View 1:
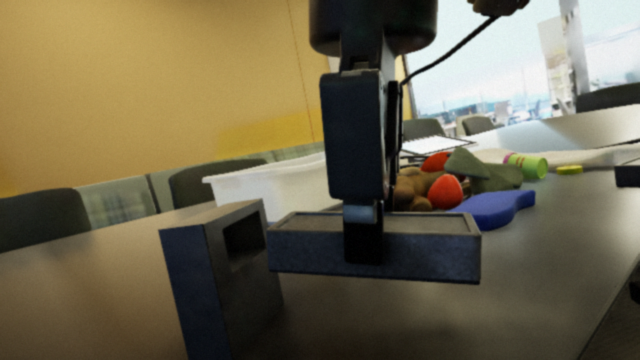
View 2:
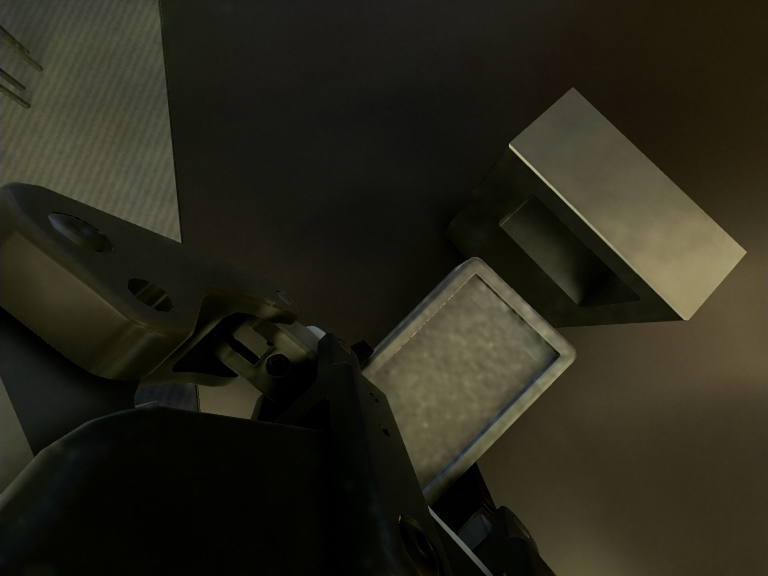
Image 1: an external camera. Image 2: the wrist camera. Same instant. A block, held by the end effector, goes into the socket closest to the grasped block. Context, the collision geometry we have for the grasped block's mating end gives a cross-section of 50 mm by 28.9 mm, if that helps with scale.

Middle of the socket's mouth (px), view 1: x=246, y=239
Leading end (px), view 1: x=280, y=239
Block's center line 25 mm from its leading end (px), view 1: x=314, y=240
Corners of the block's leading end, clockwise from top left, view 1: x=264, y=228, x=290, y=211, x=293, y=247, x=267, y=272
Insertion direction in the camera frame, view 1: [-0.93, 0.15, 0.32]
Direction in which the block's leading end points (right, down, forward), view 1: [-0.96, 0.01, 0.27]
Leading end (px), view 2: x=513, y=302
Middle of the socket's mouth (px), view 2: x=559, y=256
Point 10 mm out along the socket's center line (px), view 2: x=543, y=273
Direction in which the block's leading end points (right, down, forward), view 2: [0.71, -0.71, 0.02]
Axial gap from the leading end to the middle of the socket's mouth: 26.0 mm
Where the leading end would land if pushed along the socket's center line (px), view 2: x=556, y=259
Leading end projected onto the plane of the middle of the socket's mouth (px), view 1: x=247, y=242
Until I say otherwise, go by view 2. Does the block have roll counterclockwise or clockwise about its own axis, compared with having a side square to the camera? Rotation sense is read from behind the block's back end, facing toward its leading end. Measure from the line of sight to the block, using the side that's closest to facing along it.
Clockwise
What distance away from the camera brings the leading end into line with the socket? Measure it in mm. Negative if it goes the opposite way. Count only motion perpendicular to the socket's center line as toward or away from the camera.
-2.9
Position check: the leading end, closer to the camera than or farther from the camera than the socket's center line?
Farther
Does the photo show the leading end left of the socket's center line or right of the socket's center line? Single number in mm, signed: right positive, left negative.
-0.1
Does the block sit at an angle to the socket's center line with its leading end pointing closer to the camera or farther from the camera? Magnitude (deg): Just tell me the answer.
8.4° closer
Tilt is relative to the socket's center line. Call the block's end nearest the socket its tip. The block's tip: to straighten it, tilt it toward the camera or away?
Away, by 8.4°.
